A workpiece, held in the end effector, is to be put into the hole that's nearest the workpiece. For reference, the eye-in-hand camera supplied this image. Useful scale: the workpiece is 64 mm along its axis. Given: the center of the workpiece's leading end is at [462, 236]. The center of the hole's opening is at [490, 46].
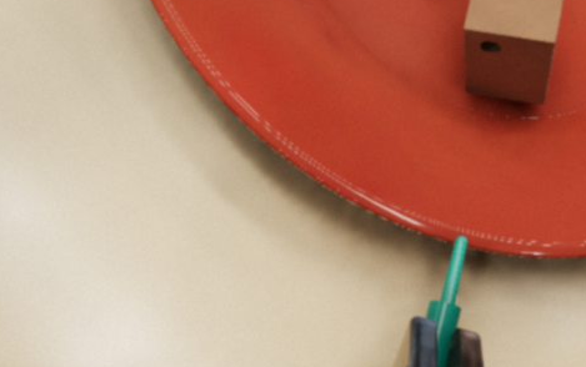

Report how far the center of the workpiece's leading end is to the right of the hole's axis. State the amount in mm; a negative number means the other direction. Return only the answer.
3.7
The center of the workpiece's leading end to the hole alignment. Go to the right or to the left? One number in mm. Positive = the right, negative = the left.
-3.7
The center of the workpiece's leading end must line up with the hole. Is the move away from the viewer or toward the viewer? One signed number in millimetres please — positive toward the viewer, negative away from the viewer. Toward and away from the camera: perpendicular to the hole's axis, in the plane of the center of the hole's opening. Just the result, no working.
3.8
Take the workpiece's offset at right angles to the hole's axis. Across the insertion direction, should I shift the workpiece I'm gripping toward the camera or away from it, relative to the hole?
I should shift it toward the camera.
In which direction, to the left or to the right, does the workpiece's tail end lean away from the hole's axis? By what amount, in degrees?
left, 1°
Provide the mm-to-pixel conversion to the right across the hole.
3.1
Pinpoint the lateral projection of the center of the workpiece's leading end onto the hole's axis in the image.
[451, 229]
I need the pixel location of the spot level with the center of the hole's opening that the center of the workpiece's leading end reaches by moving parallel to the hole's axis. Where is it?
[500, 56]
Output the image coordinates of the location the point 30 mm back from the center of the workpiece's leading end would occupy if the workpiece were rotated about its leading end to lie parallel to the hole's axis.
[442, 332]
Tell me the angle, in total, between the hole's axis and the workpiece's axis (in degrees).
3°
